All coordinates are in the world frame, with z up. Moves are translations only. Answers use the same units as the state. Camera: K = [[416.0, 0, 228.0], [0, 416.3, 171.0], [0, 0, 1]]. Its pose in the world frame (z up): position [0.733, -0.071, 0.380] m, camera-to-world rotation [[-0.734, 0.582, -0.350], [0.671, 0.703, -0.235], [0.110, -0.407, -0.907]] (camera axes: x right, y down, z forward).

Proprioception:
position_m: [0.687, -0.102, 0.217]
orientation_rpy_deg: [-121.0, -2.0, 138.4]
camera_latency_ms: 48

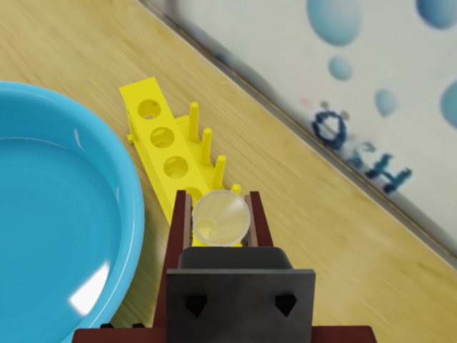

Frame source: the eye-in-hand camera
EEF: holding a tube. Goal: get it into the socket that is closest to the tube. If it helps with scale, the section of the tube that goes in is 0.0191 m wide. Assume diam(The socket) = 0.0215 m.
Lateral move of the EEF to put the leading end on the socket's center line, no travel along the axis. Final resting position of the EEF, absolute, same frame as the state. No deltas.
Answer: [0.687, -0.102, 0.217]
